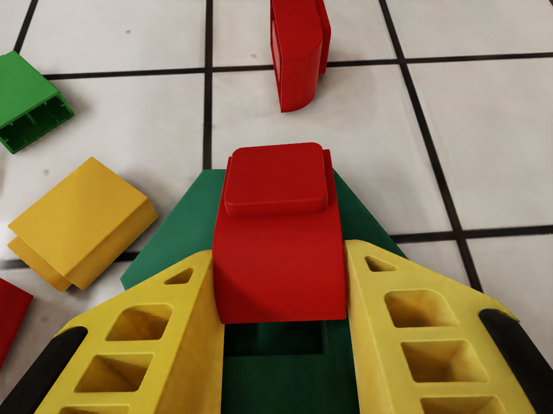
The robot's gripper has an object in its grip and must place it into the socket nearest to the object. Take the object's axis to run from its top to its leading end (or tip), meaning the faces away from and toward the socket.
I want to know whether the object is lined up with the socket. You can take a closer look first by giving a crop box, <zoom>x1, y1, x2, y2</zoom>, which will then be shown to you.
<zoom>110, 94, 430, 414</zoom>
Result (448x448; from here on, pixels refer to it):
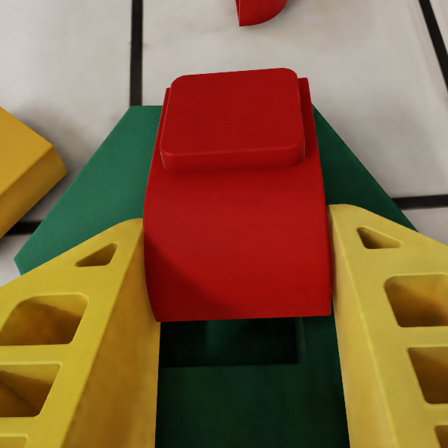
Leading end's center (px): [243, 220]
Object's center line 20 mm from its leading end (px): [233, 149]
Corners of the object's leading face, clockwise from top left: [179, 152], [309, 144], [331, 315], [155, 322]
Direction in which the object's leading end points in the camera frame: [0.10, 0.75, 0.65]
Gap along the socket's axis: 11.3 mm
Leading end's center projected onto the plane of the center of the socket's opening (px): [241, 239]
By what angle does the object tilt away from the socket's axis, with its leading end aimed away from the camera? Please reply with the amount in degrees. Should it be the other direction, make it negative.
-19.6
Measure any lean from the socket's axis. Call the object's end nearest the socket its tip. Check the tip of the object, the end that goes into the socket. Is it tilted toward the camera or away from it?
Toward the camera
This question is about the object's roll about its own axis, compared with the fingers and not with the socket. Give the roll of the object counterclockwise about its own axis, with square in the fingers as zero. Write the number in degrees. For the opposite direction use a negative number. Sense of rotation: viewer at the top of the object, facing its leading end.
-0.2
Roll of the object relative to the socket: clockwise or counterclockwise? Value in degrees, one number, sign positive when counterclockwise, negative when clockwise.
-1.9
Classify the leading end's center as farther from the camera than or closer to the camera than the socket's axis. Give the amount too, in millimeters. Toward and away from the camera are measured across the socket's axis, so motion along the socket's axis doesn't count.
Farther, 3.3 mm
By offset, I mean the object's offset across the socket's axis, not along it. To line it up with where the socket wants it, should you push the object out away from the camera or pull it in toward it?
Pull in
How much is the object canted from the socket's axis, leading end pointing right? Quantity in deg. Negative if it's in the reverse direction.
+6.8
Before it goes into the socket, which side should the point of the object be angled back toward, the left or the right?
It should be angled back toward the left.
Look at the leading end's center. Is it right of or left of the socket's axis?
Right
